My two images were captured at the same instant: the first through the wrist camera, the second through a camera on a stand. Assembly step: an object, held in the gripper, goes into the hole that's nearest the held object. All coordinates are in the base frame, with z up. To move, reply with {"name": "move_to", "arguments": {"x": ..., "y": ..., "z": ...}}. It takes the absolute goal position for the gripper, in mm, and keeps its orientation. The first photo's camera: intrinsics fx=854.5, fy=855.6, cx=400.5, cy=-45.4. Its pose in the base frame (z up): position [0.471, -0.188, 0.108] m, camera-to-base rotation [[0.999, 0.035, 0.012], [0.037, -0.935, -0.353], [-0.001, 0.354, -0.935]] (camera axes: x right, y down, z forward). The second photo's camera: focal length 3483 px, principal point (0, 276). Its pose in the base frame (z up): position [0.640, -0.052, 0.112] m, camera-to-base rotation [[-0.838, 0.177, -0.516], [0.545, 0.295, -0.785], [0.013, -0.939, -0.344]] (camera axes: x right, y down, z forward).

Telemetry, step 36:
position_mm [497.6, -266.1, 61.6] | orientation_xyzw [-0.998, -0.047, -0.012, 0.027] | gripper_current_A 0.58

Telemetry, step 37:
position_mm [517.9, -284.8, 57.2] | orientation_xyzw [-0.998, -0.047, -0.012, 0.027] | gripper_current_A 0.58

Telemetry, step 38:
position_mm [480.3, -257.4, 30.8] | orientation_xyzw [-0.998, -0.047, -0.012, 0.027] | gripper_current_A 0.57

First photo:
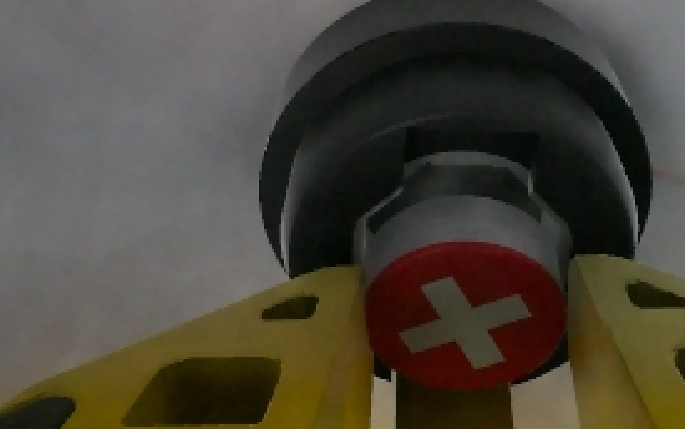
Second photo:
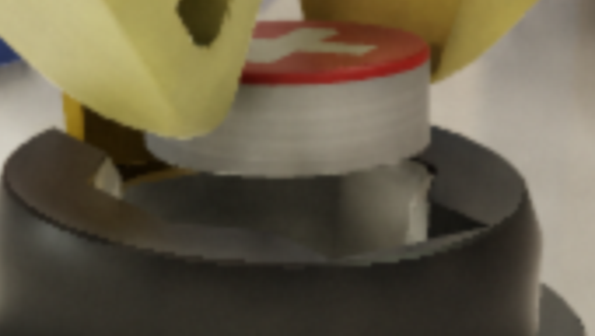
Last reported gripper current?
0.57 A
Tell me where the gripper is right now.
[480.3, -257.4, 30.8]
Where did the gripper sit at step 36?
[497.6, -266.1, 61.6]
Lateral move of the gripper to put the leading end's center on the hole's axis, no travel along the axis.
{"name": "move_to", "arguments": {"x": 480.6, "y": -257.8, "z": 30.8}}
